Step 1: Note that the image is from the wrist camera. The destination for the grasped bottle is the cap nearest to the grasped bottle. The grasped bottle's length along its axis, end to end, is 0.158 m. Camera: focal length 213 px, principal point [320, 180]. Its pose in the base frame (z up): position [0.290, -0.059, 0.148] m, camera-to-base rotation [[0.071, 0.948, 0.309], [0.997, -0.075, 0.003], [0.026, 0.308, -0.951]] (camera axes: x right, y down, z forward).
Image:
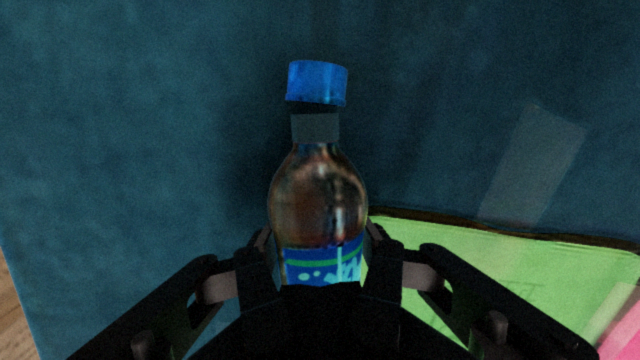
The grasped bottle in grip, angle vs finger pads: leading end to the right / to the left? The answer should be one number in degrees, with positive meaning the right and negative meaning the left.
+1
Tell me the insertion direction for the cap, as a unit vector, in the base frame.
[-0.99, 0.17, 0.01]
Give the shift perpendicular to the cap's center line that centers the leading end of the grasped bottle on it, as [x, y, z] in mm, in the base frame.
[0.0, 0.0, 0.4]
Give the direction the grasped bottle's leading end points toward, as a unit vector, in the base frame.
[-1.00, 0.04, -0.01]
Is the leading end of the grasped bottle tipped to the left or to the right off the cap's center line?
left
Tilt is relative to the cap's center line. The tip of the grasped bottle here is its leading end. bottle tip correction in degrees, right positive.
7
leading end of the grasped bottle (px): [314, 113]
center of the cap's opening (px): [315, 103]
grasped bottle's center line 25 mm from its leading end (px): [316, 159]
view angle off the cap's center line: 89°
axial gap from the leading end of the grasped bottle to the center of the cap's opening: 5.3 mm
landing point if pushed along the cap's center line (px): [315, 103]
